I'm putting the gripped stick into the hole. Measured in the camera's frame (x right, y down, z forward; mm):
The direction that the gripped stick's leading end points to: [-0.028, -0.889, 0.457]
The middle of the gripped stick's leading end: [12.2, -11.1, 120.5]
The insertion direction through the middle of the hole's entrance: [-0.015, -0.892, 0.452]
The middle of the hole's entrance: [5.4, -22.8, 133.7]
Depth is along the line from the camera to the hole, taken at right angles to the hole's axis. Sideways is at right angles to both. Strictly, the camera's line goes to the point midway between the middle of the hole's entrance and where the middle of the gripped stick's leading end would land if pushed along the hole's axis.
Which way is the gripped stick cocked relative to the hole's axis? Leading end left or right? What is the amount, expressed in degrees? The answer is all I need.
left, 1 degree

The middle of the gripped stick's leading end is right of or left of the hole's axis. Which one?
right

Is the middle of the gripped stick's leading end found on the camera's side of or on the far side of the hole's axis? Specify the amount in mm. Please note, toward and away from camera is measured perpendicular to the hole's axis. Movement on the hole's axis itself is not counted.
camera's side, 5.8 mm

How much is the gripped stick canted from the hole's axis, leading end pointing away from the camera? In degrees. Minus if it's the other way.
0
